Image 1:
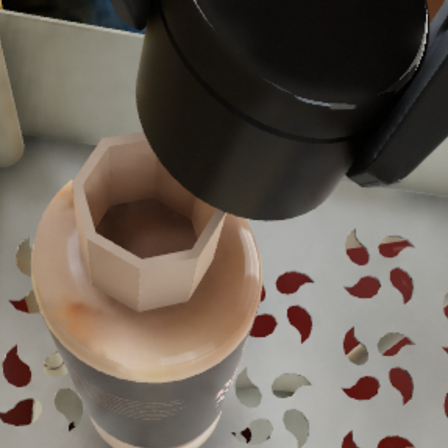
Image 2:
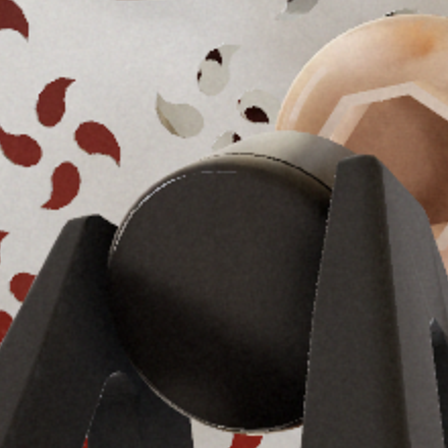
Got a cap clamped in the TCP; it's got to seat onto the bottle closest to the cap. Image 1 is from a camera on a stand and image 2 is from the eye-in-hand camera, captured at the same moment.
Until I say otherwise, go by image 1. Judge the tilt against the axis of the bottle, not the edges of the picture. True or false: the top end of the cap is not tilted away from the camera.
False
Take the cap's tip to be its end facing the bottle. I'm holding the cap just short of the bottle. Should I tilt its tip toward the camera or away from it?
Away from the camera.
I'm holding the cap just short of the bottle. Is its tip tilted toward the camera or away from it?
Toward the camera.
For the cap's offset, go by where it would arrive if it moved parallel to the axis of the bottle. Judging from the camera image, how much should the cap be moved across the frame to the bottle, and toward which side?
10 mm toward the left
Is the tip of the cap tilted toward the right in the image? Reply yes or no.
no
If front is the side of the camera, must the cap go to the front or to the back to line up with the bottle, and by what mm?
To the front, 1 mm.
